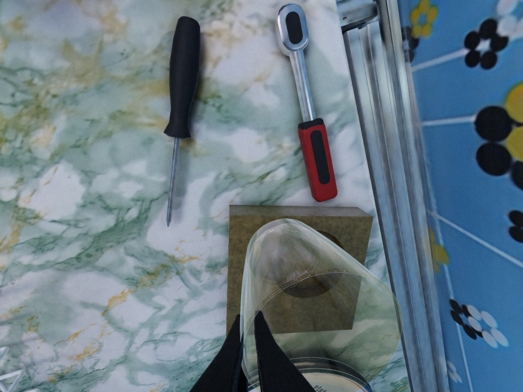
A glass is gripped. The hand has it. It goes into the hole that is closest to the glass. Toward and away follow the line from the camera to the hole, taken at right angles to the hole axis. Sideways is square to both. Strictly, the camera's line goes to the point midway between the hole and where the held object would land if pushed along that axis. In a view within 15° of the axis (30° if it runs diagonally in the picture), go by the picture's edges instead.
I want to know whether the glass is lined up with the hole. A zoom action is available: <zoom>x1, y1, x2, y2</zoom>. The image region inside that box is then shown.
<zoom>180, 130, 430, 380</zoom>
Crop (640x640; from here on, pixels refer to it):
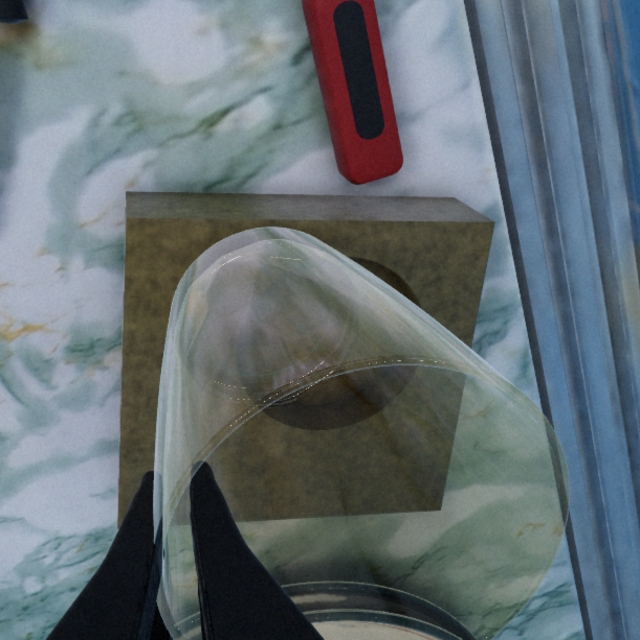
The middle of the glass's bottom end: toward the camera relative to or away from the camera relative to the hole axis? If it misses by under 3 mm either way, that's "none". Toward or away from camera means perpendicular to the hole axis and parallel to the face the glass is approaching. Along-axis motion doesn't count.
Toward
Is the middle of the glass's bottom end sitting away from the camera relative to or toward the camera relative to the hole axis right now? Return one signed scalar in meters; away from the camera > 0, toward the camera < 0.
-0.0249
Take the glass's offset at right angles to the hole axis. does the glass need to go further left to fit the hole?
no
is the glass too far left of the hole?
yes
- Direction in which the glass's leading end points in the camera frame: [-0.14, -0.28, 0.95]
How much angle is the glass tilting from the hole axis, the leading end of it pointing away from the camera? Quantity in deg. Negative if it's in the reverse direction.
-1
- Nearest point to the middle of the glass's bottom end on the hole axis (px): (332,347)
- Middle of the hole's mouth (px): (332,346)
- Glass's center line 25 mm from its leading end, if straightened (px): (281,352)
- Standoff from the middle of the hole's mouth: 0.0007 m
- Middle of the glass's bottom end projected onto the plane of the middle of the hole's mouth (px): (262,310)
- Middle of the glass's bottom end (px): (262,311)
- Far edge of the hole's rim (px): (368,417)
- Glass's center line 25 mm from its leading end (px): (281,353)
